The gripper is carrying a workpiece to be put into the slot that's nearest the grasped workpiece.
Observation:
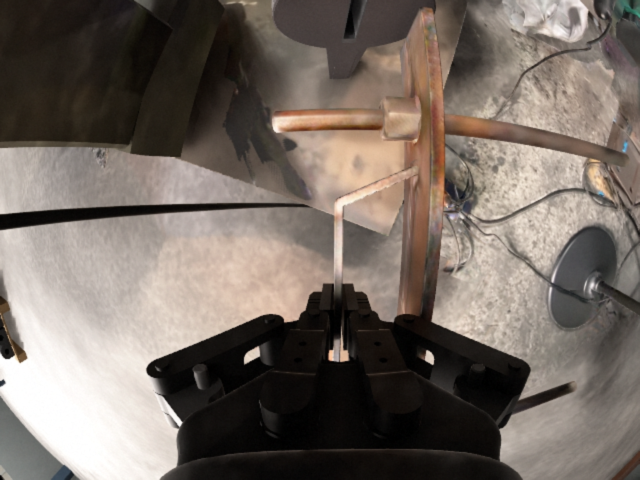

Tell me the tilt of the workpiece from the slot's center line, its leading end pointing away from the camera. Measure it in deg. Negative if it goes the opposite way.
2

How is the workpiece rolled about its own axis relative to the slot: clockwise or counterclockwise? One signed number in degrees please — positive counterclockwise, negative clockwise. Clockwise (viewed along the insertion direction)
5

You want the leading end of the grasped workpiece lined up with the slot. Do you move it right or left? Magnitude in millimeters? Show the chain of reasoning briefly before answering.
Leading end at [413, 32], slot at [354, 16]
Gap along the axis ≈ 9.9 mm
Pushed straight in, it lands at [410, 16]
Its miss has a component of 55.2 px right
Scale that way ≈ 1.94 px/mm
Offset = 55.2 / 1.94 = 28.5 mm
So: Left, 28.5 mm

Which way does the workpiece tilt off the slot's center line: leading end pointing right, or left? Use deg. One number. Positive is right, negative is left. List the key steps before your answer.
Leading end at [413, 32]
50 mm back along its center line: [421, 121]
If it were straight, that would be at [427, 122]
The difference has a component of 5.6 px left
At about 2.05 px/mm, that's 5.6 / 2.05 = 2.7 mm
Its back end leans asin(2.7 / 50) = 3° that way, so its leading end points right
So: 3

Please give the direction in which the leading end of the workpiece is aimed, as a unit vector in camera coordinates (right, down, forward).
[-0.01, -0.98, -0.20]
